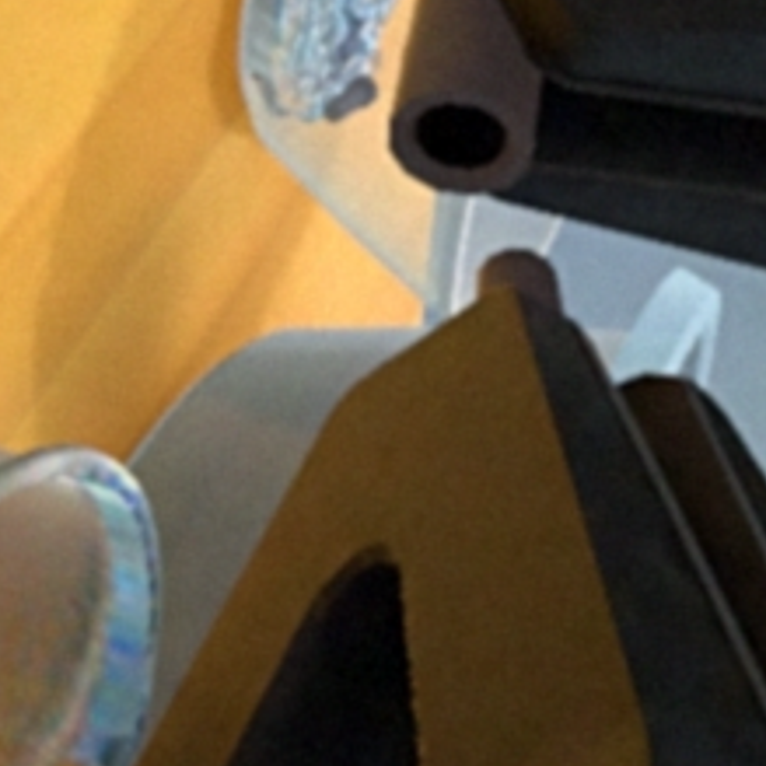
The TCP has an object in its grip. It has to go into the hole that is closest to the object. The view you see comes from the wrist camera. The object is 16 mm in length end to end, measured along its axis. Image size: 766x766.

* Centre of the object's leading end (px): (516, 280)
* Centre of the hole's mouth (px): (459, 143)
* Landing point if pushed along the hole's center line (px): (529, 191)
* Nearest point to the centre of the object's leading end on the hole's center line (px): (442, 231)
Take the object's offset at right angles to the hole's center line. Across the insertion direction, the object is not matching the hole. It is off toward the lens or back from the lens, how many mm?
Back from the lens, 2.8 mm.
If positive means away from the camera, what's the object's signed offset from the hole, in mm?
+2.8 mm
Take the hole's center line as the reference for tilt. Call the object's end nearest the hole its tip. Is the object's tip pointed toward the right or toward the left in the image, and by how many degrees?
Toward the left, 7°
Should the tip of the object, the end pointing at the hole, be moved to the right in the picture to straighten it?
Yes
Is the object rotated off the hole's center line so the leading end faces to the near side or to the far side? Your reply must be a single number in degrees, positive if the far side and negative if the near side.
11
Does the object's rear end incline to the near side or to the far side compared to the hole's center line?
Near side
